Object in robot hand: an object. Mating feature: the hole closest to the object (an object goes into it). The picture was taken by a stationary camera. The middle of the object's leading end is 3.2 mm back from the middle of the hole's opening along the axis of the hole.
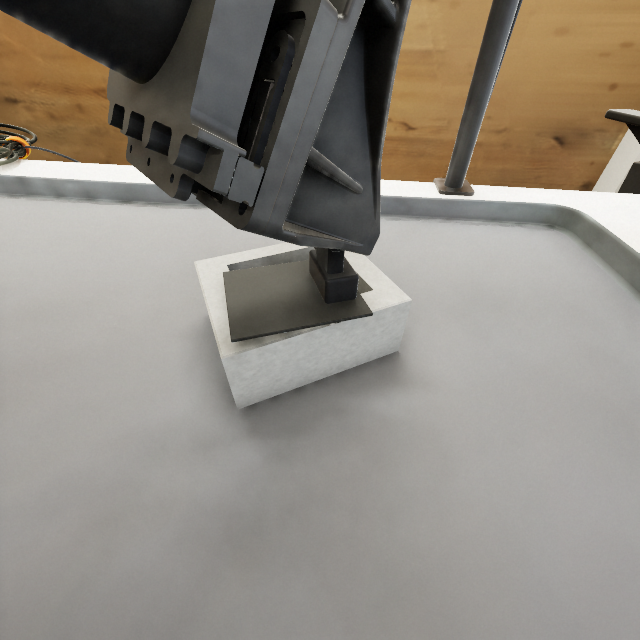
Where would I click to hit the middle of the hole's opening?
x=296, y=276

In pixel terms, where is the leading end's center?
x=292, y=293

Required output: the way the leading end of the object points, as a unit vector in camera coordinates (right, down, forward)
[-0.02, 0.75, 0.66]

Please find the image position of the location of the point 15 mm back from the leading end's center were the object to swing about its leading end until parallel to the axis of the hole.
x=290, y=270

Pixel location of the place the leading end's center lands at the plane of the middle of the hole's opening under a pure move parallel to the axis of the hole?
x=292, y=298

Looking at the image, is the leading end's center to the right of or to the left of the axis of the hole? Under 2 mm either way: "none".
left

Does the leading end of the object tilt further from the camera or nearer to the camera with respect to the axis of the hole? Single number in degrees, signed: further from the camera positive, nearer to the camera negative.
-1

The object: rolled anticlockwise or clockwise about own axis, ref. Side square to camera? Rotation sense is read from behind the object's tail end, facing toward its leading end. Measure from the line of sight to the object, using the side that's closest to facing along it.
anticlockwise

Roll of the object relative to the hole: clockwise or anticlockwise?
clockwise

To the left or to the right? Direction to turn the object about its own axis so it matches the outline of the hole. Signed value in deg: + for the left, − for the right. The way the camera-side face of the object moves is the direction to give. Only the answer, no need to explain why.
-8

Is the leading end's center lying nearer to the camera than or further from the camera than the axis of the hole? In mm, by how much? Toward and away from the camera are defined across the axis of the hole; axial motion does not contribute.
21 mm nearer

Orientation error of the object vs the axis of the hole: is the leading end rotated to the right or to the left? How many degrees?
1° left
